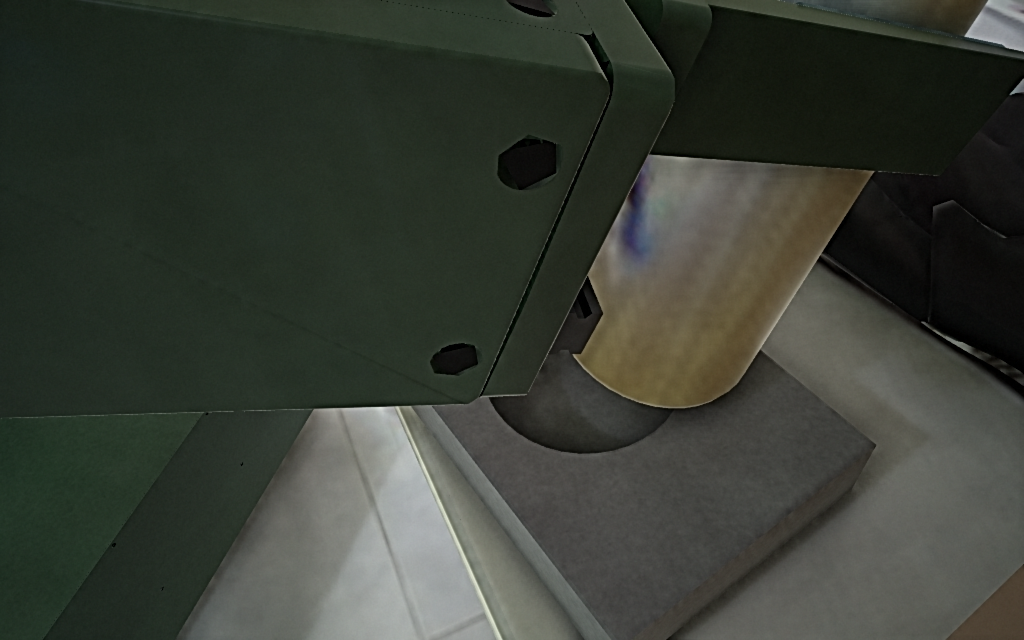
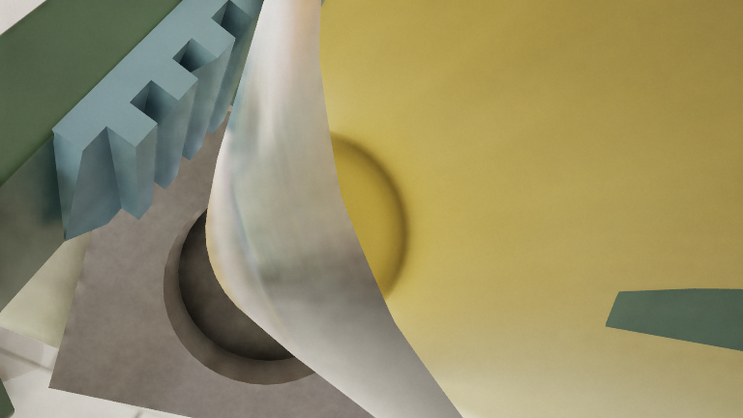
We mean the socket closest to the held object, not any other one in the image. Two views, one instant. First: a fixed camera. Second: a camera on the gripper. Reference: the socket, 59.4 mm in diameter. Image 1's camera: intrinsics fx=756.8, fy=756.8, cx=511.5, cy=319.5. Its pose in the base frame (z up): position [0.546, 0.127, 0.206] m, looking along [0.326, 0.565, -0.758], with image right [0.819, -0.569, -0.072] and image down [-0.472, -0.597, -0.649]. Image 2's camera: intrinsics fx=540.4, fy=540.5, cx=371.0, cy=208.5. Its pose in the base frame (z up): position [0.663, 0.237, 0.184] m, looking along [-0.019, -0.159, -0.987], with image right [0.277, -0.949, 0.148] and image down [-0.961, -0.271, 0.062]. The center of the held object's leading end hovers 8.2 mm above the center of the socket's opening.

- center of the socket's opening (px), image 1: [582, 366]
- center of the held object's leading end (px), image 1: [650, 331]
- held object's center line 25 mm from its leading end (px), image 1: [679, 271]
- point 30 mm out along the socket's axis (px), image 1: [582, 298]
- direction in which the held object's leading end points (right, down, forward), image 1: [-0.18, 0.64, 0.74]
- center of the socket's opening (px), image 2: [269, 286]
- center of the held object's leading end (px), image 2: [311, 230]
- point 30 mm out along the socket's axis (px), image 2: [264, 311]
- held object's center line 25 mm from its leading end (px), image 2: [336, 224]
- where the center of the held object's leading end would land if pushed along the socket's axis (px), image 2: [310, 228]
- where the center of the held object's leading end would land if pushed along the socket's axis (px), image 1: [648, 348]
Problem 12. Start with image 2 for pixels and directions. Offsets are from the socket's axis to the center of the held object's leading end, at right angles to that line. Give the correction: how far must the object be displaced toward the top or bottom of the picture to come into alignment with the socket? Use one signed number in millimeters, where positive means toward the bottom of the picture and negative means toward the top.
+16.9 mm
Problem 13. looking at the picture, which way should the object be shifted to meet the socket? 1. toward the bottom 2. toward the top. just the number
1
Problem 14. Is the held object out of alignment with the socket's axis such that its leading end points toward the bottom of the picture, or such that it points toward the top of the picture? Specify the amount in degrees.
9° down
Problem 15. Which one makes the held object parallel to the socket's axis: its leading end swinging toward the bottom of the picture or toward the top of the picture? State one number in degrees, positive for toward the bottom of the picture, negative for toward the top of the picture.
-9
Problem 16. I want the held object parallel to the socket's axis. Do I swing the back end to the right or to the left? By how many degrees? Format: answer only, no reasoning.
11° left
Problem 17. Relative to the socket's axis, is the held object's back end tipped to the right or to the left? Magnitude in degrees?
11° right
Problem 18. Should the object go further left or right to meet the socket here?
left
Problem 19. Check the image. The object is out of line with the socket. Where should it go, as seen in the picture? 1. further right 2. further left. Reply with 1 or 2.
2
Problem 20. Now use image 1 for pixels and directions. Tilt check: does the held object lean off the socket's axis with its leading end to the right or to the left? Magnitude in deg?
14° left
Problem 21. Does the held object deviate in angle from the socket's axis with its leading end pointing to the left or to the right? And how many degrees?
14° left
